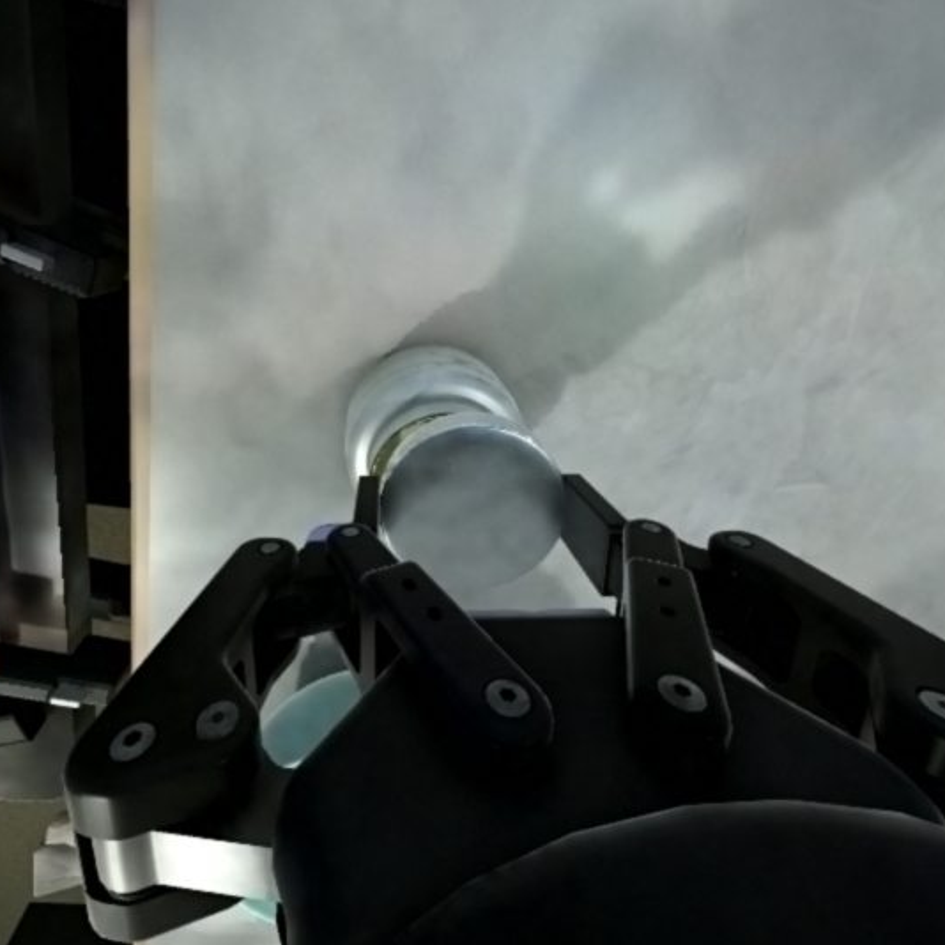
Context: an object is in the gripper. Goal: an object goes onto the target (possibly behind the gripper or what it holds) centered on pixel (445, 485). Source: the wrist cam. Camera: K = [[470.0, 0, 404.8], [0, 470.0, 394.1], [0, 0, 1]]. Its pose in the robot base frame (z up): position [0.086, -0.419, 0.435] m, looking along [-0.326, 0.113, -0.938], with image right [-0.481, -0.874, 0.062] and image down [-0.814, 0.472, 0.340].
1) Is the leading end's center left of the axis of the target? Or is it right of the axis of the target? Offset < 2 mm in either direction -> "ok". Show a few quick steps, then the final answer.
Leading end at (468, 494), target at (445, 485)
Gap along the axis ≈ 9.7 mm
Pushed straight on, it lands at (463, 480)
Its miss has a component of 18.3 px right
Scale that way ≈ 2.63 px/mm
Offset = 18.3 / 2.63 = 7.0 mm
Answer: Right
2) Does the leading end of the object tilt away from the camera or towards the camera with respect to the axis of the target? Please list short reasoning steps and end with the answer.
Leading end at (468, 494)
10 mm back along its center line: (472, 509)
If it were straight, that would be at (474, 510)
The difference has a component of 1.4 px towards the camera
At about 2.48 px/mm, that's 1.4 / 2.48 = 0.6 mm
Its rear end leans asin(0.6 / 10) = 3° that way, so its leading end points away from the camera
Answer: Away
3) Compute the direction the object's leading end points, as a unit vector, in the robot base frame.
[-0.06, -0.02, -1.00]
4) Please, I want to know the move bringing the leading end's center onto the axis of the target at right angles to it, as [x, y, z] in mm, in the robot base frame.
[1.8, 6.7, 0.0]
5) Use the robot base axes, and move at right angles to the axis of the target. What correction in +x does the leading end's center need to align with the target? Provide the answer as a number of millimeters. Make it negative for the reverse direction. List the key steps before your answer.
Move right ≈ -6.9 mm, along [-0.20, -0.98, 0.00]
Move away from the camera ≈ -0.5 mm, along [-0.98, 0.20, 0.00]
x: -6.9 × -0.2 + -0.5 × -0.98 = 1.9 mm
Answer: 1.9
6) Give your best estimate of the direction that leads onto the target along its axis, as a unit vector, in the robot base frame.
[0.00, 0.00, -1.00]
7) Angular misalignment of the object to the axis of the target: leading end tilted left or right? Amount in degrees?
Right, 2°
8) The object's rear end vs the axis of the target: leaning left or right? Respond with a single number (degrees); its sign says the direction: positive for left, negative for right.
2
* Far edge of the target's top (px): (465, 546)
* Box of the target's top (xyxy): [368, 412, 521, 549]
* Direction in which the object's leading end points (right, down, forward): [-0.02, -0.30, 0.95]
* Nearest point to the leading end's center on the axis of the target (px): (449, 499)
